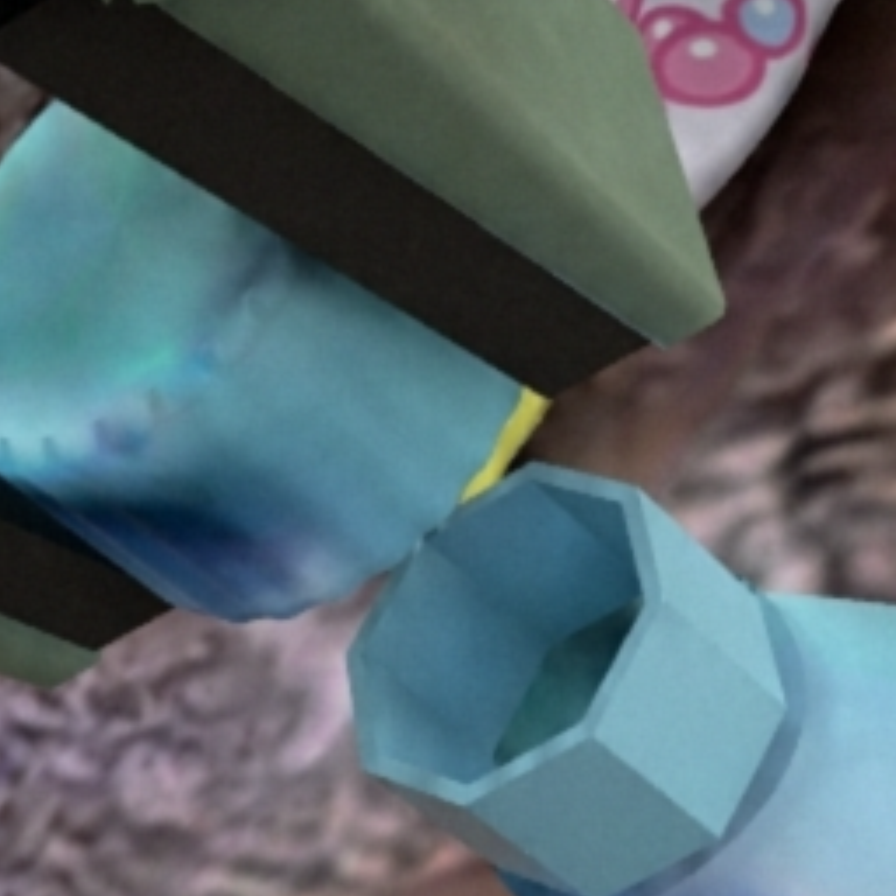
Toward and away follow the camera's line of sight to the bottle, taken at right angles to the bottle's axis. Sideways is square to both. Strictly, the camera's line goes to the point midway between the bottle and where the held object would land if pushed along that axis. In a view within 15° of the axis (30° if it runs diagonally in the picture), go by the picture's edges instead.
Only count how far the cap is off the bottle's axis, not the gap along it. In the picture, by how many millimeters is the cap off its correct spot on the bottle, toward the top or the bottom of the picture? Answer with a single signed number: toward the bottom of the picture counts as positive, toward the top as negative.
-4.5 mm
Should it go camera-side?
No.
